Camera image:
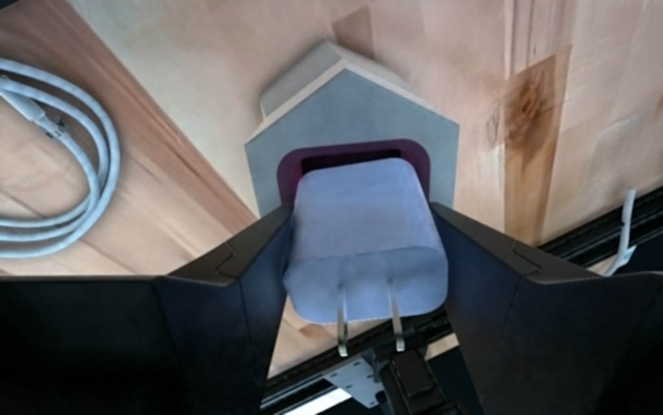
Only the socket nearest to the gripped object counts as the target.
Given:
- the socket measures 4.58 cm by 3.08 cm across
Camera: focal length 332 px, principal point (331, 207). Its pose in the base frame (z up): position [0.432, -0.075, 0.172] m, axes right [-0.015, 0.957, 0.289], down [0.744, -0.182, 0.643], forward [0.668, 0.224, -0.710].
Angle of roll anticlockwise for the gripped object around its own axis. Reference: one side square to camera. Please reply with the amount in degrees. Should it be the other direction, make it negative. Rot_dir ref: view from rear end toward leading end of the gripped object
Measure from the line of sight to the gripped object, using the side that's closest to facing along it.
4

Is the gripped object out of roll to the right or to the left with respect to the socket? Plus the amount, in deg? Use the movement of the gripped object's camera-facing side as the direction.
Left, 5°

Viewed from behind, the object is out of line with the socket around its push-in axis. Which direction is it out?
Counterclockwise

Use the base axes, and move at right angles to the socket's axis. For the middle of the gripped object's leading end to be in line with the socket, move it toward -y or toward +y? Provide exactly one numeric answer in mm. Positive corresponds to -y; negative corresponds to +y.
1

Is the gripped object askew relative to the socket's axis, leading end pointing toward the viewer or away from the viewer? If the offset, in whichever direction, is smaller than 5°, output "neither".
Toward

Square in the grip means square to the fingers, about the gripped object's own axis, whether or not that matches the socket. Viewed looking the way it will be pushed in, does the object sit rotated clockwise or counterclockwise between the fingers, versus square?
counterclockwise

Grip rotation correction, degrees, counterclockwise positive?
-10°

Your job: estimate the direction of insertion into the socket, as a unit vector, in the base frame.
[0.25, 0.29, -0.92]

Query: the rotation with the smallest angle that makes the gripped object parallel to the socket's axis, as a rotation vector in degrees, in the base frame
[0, -8, -3]

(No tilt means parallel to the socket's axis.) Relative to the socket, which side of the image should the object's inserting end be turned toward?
Left

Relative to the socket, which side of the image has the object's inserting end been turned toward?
Right

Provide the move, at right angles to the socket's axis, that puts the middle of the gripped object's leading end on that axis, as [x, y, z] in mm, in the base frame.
[0.3, -1.1, -0.3]
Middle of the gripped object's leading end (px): (357, 195)
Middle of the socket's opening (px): (354, 192)
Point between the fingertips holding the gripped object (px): (353, 217)
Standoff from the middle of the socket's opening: 4 mm
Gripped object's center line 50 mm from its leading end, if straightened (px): (371, 290)
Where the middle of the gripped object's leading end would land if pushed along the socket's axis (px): (357, 191)
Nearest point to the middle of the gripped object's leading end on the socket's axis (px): (354, 196)
